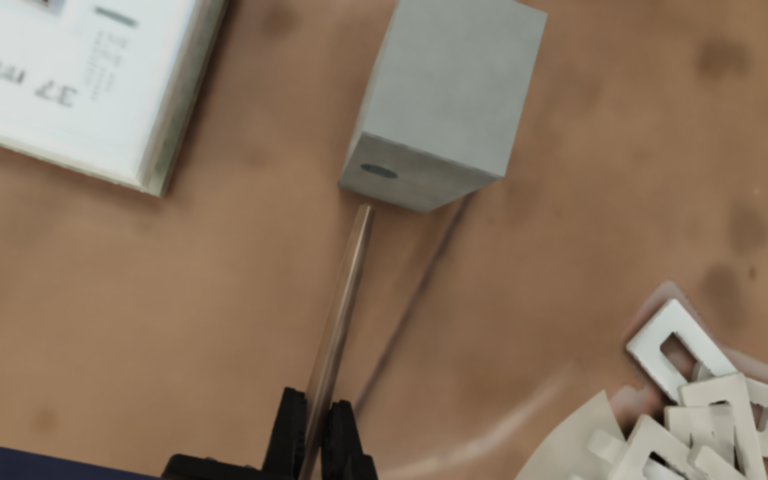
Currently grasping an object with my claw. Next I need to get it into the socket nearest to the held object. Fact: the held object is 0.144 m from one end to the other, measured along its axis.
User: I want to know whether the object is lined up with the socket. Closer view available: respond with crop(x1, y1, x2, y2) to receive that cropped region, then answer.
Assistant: crop(250, 140, 420, 310)
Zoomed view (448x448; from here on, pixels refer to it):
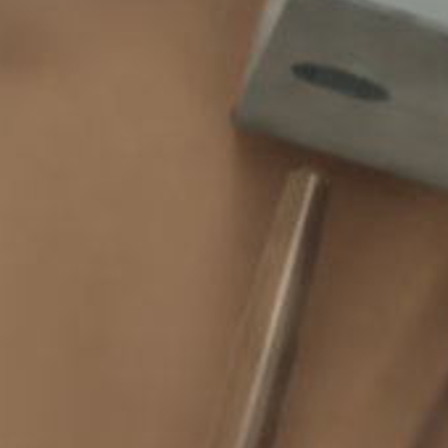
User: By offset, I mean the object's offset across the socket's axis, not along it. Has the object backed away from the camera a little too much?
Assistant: Yes
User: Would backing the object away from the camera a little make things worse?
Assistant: Yes
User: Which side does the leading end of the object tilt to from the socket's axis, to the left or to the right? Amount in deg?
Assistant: 1.4° left
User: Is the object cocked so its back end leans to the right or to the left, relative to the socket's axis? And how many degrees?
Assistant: 1.4° right
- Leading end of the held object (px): (314, 168)
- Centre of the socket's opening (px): (342, 83)
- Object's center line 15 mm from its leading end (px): (283, 284)
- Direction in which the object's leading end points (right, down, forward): [0.25, -0.96, 0.09]
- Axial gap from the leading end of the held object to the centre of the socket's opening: 10.5 mm
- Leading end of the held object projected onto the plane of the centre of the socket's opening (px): (337, 89)
